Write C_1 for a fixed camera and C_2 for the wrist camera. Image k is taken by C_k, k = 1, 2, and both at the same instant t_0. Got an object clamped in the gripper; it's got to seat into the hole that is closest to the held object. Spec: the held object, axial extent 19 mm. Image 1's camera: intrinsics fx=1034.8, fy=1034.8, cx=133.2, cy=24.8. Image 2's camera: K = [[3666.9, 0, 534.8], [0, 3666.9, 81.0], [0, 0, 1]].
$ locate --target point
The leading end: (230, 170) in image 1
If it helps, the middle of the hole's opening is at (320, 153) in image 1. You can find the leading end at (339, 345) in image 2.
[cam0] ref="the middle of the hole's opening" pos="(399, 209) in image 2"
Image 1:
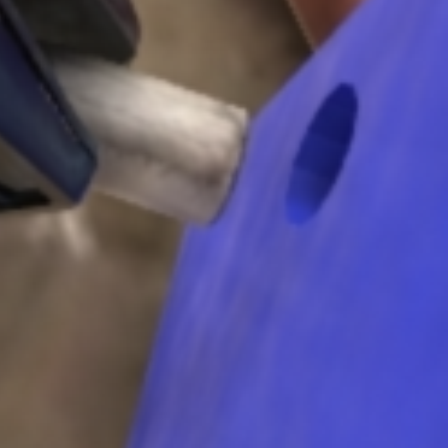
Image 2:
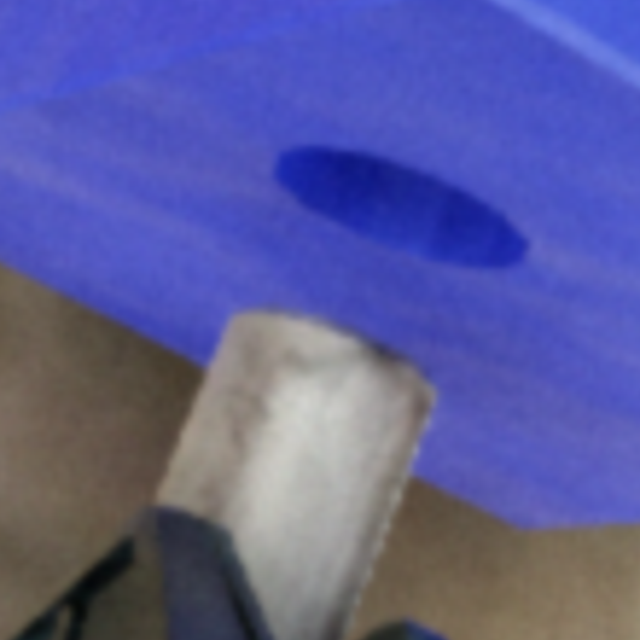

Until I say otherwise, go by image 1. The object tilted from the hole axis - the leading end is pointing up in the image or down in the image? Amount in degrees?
Up, 2 degrees

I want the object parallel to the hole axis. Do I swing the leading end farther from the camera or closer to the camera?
Farther

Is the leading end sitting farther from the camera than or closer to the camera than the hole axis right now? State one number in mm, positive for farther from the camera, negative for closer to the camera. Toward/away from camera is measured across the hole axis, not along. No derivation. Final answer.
3

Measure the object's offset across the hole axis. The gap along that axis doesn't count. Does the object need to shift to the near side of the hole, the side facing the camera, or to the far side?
near

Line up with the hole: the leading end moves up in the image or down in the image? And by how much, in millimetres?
Up, 4 mm

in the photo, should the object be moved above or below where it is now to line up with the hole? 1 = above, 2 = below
1
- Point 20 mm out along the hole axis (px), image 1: (79, 55)
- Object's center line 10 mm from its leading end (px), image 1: (111, 127)
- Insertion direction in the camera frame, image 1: [0.92, 0.38, 0.10]
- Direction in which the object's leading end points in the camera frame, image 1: [0.94, 0.34, 0.05]
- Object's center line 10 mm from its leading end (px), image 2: (256, 555)
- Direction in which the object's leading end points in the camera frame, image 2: [0.34, -0.89, 0.29]
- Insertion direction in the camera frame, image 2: [0.32, -0.88, 0.35]
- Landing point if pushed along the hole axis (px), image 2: (379, 236)
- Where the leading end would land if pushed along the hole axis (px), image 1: (291, 195)
